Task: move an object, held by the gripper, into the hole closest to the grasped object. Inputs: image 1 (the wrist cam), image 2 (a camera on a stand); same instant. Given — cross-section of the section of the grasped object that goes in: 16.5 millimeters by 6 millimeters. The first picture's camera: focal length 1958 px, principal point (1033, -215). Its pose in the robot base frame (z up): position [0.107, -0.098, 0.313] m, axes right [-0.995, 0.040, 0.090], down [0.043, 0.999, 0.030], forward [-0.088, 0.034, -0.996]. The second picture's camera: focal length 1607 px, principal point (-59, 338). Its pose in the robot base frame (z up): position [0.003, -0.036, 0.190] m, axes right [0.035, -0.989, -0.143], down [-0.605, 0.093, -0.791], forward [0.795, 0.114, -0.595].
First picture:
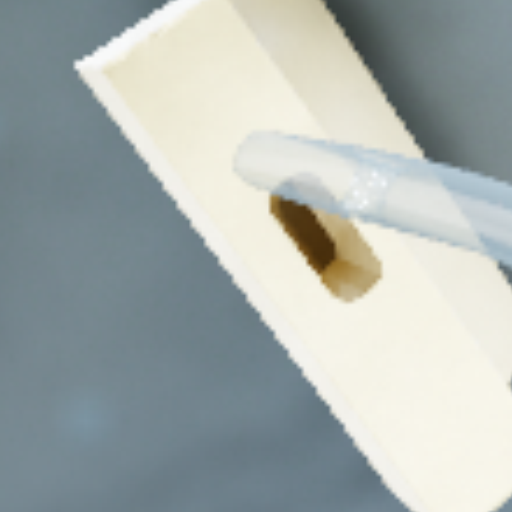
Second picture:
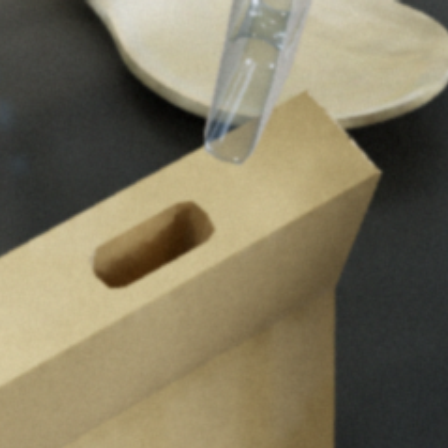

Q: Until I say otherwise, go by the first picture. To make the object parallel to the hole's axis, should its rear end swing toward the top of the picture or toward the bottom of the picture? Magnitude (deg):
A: 1° up
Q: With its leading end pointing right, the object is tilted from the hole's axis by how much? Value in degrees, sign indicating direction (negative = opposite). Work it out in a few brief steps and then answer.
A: Leading end at (300, 173)
50 mm back along its center line: (486, 213)
If it were straight, that would be at (406, 204)
The difference has a component of 81.8 px right
At about 11.51 px/mm, that's 81.8 / 11.51 = 7.1 mm
Its rear end leans asin(7.1 / 50) = 8° that way, so its leading end points left
So: -8
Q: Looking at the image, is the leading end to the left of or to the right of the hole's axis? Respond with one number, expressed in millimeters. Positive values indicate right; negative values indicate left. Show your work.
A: Leading end at (300, 173), hole at (326, 237)
Gap along the axis ≈ 20.2 mm
Pushed straight in, it lands at (268, 164)
Its miss has a component of 61.8 px left
Scale that way ≈ 8.89 px/mm
Offset = 61.8 / 8.89 = 7.0 mm
So: -7.0
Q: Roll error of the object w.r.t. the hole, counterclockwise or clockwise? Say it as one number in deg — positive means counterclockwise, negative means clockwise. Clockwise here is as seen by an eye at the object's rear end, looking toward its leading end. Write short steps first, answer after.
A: Across its leading end, its midline runs from (290, 197) to (310, 149)
Matched to the hole, that would run from (279, 189) to (321, 157)
So it's rolled about 33° counterclockwise
So: 33
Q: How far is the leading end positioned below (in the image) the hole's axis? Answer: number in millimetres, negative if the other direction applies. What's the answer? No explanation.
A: -8.8
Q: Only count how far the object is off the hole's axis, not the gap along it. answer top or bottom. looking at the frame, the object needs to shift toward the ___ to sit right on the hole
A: bottom
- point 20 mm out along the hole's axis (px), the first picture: (362, 252)
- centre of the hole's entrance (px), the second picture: (151, 244)
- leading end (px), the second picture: (245, 109)
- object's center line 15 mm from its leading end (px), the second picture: (262, 45)
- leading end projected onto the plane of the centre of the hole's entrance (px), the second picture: (222, 202)
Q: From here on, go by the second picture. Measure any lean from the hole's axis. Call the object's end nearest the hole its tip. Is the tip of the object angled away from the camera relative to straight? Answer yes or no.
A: yes
